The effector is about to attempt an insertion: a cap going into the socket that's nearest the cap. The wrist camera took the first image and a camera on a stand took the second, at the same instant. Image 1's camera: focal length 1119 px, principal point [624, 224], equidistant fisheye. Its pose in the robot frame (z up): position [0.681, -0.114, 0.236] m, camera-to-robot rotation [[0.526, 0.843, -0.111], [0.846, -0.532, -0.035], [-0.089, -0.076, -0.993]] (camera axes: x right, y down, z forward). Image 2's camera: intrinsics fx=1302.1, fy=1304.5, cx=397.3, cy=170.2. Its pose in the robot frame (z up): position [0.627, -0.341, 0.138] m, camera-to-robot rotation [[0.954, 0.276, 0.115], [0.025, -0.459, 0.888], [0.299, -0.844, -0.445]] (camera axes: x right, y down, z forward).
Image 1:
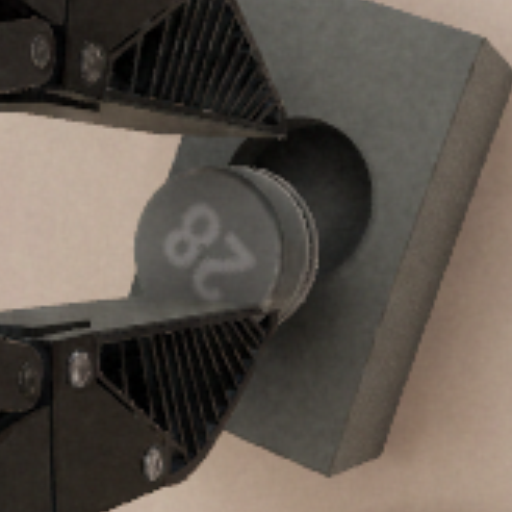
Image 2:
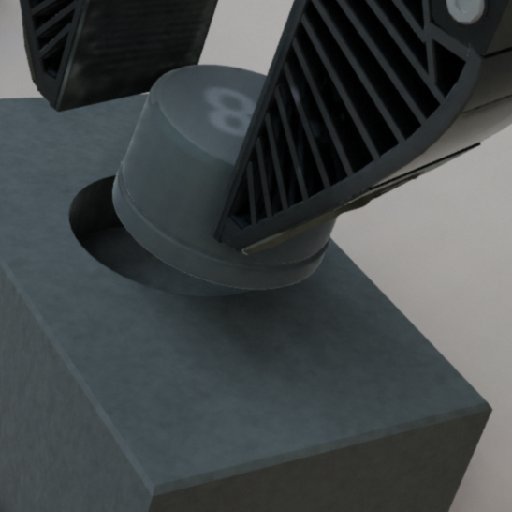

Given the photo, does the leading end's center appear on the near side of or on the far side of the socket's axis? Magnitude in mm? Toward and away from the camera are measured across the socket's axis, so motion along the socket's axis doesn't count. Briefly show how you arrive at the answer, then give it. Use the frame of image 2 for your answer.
Image 2: leading end at [219, 220], socket at [178, 230]
Image 1: leading end at [243, 249], socket at [293, 199]
Let g be the gap along the axis, d the offset away from image 2's camera, and s the offset to the right in image 2
s ≈ 5.3 mm
In image 2 it looks 2.8 mm out along the axis: 0.85 g + 0.53 d - 0.01 s = 2.8
In image 1 it looks 6.9 mm out along the axis: 0.39 g - 0.63 d - 0.68 s = 6.9
Solving: g = 9.9 mm, d = -10.5 mm
So: near side, 10.5 mm
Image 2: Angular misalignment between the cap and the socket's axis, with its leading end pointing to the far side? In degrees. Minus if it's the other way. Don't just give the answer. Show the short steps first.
If it were straight, the cap would be seen about 59° from end-on
It's seen about 58° from end-on
Its rear end leans 59 - 58 = 1° to the near side, so its leading end points to the far side
So: 1
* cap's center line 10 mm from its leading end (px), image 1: [221, 251]
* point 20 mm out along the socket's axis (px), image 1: [251, 188]
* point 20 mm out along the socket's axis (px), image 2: [209, 115]
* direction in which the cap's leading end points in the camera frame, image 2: [-0.37, 0.81, 0.46]
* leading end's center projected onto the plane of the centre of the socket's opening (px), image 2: [202, 278]
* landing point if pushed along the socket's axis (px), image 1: [264, 252]
